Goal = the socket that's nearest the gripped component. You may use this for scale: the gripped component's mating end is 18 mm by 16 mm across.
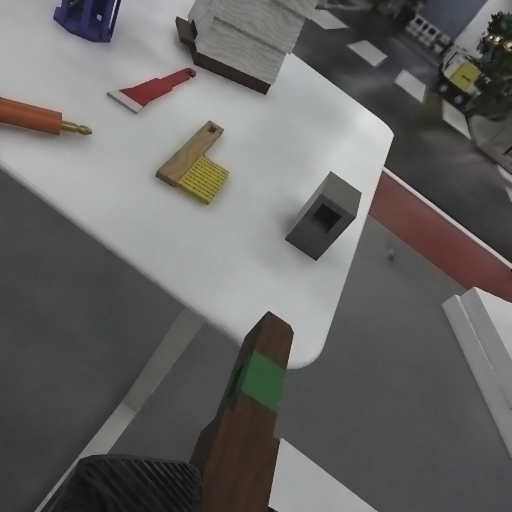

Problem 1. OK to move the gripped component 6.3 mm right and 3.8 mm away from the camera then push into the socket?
Not yet. Swing the gripped component's tail end 4° left and 7° away from the camera, pivoting on its leading end. Then make that move, and slide it straight in.
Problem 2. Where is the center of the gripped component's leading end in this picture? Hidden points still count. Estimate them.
(271, 326)
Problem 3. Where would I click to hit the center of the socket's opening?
(324, 218)
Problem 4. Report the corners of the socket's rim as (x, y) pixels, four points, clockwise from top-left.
(322, 203), (341, 216), (326, 234), (308, 221)
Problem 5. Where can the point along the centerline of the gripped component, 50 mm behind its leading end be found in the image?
(246, 411)
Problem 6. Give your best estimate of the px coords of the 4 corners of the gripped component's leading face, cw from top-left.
(268, 309), (291, 324), (273, 343), (251, 328)
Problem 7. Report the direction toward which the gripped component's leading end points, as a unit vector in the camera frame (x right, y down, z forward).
[0.21, -0.47, 0.86]
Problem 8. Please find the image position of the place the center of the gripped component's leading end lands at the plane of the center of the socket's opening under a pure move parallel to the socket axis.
(318, 211)
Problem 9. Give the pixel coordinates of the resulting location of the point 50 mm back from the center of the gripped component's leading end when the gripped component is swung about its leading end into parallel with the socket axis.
(234, 417)
